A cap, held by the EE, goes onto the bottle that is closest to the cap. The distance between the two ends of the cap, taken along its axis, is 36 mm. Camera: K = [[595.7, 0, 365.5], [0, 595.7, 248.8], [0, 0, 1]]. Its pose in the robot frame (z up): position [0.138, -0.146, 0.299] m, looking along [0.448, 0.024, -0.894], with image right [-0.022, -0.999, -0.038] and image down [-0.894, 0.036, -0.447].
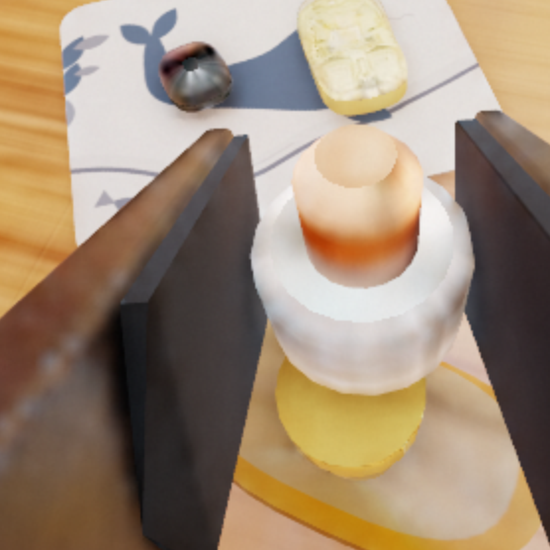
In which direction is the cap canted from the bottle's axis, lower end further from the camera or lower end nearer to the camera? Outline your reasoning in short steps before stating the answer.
If it were straight, the cap would be seen about 22° from end-on
It's seen about 27° from end-on
Its tail end leans 27 - 22 = 5° further from the camera, so its lower end points nearer to the camera
Answer: Nearer

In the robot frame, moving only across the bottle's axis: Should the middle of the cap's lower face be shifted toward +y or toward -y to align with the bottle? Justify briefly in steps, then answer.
Move to the right ≈ -4.8 mm, along [0.14, -0.99, 0.00]
Move further from the camera ≈ -11.4 mm, along [0.99, 0.14, 0.00]
y: -4.8 × -0.99 + -11.4 × 0.14 = 3.2 mm
Answer: +y

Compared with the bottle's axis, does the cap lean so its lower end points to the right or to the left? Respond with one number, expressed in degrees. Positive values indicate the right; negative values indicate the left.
-1

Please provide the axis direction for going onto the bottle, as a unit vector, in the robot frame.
[0.00, 0.00, -1.00]

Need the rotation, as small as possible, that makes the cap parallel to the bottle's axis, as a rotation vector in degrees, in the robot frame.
[0, -6, 0]

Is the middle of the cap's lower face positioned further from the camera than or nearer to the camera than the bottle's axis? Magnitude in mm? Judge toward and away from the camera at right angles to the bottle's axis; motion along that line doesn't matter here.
Further, 11.4 mm

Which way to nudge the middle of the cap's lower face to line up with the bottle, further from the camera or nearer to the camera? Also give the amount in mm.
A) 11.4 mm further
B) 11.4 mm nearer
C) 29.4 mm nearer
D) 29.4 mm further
B

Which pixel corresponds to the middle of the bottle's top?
(350, 387)

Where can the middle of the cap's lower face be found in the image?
(366, 302)

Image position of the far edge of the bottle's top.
(340, 316)

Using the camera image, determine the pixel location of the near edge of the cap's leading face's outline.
(383, 394)

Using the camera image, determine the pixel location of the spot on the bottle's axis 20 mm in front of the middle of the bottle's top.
(341, 351)

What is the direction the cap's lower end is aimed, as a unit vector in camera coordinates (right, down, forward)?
[0.04, 0.53, 0.85]

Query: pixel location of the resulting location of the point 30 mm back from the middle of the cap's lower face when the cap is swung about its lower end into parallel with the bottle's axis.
(357, 209)

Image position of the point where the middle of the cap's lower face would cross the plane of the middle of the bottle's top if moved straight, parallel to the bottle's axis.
(368, 318)
